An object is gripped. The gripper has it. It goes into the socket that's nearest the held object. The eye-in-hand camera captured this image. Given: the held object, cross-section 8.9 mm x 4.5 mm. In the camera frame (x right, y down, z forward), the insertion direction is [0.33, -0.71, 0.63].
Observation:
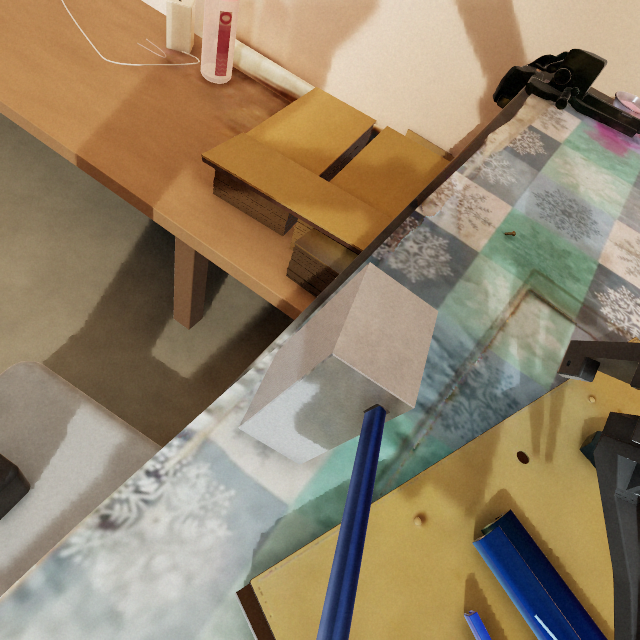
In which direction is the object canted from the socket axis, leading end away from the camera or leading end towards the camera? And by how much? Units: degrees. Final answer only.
Away, 11.9 deg

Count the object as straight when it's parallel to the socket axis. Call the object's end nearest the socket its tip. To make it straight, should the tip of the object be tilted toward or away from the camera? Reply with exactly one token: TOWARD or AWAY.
TOWARD

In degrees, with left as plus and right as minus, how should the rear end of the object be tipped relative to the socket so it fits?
+4.6°

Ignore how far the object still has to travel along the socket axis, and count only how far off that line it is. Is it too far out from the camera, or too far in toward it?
Too far in toward the camera, 4 mm.

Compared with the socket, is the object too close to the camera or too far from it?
Too close
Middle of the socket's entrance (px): (376, 411)
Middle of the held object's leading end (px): (375, 412)
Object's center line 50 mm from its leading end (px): (354, 523)
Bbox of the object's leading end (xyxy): [364, 404, 387, 419]
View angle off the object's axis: 47.1 deg
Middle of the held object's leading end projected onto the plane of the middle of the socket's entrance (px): (377, 406)
